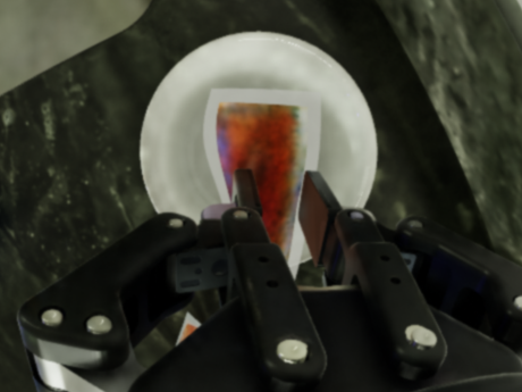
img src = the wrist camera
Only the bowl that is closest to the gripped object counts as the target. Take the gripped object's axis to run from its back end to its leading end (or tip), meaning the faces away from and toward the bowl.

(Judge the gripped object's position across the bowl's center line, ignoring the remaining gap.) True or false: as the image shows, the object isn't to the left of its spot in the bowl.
False
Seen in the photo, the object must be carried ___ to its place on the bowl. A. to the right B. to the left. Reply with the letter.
A
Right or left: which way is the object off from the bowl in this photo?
It's off to the left.
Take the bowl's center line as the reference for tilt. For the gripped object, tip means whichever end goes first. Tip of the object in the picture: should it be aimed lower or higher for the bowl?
lower
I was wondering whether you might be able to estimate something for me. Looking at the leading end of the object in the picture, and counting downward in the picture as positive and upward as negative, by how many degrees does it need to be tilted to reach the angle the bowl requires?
+17°
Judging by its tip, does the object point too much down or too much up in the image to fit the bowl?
up
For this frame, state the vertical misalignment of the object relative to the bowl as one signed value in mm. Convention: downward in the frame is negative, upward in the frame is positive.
-24.3 mm
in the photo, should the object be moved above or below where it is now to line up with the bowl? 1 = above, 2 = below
1
